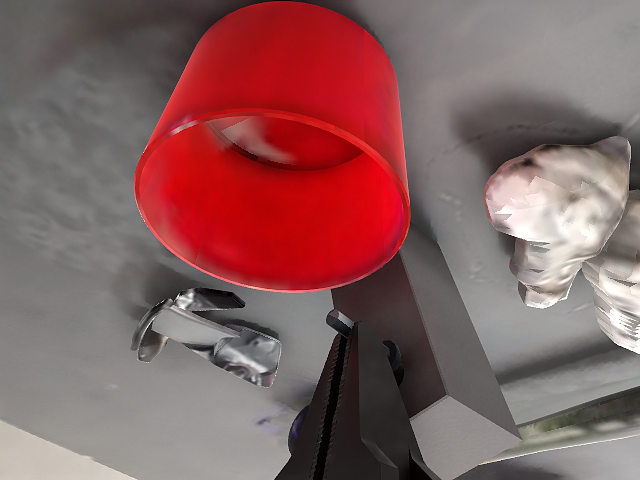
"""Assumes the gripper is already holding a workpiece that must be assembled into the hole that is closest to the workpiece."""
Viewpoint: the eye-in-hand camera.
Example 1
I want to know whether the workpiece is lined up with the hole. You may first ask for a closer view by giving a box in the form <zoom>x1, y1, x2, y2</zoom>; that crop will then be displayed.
<zoom>280, 270, 430, 420</zoom>
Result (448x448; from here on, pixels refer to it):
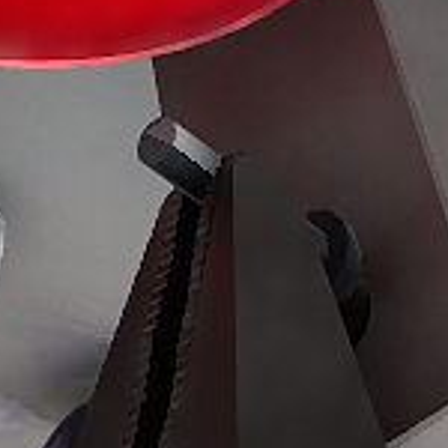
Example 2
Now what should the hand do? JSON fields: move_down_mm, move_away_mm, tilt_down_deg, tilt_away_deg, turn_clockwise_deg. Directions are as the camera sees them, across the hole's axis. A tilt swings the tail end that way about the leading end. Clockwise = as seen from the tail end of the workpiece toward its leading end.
{"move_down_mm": 3.1, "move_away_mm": 0.2, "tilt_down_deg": 4, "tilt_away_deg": 0, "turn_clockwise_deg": 0}
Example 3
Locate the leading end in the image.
(340,275)
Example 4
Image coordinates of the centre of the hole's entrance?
(331,316)
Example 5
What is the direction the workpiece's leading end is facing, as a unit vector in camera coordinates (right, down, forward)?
[0.68, 0.56, 0.48]
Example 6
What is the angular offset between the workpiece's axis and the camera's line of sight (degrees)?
48°
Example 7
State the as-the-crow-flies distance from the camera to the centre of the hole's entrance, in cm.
13.5 cm
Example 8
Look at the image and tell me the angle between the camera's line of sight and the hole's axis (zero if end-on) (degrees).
48°
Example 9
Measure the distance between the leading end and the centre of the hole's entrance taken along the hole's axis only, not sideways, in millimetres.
1.4 mm
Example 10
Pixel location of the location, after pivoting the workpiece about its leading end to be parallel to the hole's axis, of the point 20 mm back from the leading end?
(158,165)
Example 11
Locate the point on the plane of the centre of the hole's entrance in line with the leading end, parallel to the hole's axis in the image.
(351,282)
